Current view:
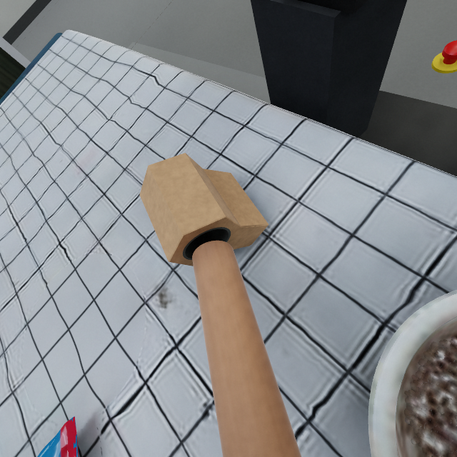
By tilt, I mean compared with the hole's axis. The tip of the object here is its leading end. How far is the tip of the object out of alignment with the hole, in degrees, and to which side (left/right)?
12 degrees, right
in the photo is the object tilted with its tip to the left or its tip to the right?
right
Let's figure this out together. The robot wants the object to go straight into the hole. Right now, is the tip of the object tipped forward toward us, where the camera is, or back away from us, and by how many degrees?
Back away from us, 17 degrees.
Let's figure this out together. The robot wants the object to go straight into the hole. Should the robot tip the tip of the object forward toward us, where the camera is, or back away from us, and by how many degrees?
Forward toward us, 17 degrees.
